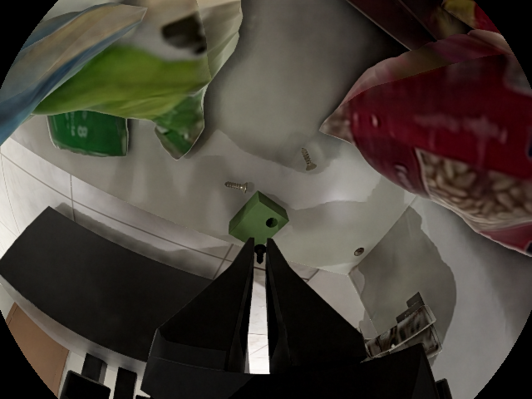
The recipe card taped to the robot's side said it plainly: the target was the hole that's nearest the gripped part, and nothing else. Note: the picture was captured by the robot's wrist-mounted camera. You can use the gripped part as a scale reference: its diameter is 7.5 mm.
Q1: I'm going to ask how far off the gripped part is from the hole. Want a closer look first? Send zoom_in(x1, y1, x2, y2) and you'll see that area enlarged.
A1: zoom_in(190, 190, 290, 290)
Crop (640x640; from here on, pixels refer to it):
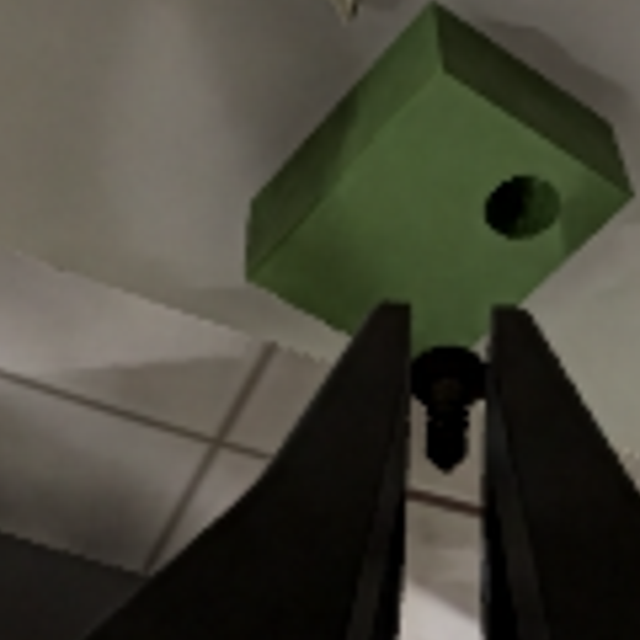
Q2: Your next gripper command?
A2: Swing the gripped part's tail end 5 degrees right and 5 degrees away from the camera, pivoting on its leading end. Move the gripped part 9.8 mm right and 1.9 mm away from the camera. Then slide it straight in.
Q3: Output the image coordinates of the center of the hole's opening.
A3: [522, 208]
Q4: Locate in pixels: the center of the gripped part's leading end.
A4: [448, 374]
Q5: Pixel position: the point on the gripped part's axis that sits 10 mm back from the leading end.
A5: [446, 450]
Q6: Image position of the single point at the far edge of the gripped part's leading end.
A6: [454, 405]
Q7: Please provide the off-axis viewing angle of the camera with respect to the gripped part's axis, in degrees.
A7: 41 degrees
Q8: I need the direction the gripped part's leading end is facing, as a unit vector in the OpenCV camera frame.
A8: [0.00, -0.45, 0.89]
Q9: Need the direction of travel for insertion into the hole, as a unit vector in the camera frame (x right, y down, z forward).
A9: [-0.10, -0.51, 0.85]
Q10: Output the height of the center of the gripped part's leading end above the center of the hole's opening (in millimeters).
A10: 24.9 mm
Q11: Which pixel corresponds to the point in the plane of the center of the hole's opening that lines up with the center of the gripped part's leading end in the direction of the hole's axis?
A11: [429, 209]
